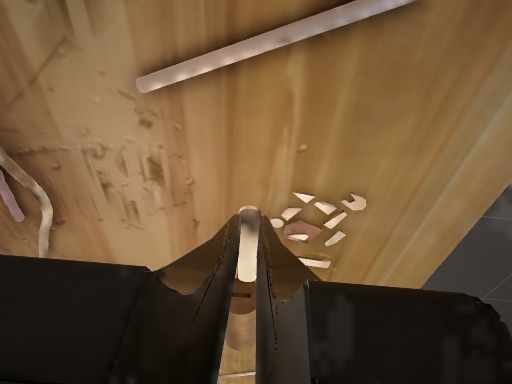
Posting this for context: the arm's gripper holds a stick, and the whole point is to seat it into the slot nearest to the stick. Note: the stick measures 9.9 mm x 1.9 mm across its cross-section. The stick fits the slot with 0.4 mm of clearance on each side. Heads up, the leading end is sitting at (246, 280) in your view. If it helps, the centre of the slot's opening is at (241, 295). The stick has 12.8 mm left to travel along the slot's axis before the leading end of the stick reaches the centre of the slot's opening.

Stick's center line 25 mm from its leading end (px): (248, 254)
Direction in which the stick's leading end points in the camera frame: [-0.05, 0.70, 0.71]
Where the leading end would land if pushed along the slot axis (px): (246, 291)
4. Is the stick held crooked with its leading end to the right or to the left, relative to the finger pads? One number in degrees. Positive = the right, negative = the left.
0
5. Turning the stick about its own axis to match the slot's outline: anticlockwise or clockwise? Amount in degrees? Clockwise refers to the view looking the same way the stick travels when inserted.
0°
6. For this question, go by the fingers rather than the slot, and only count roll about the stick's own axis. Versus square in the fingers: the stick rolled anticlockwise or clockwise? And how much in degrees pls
1° anticlockwise
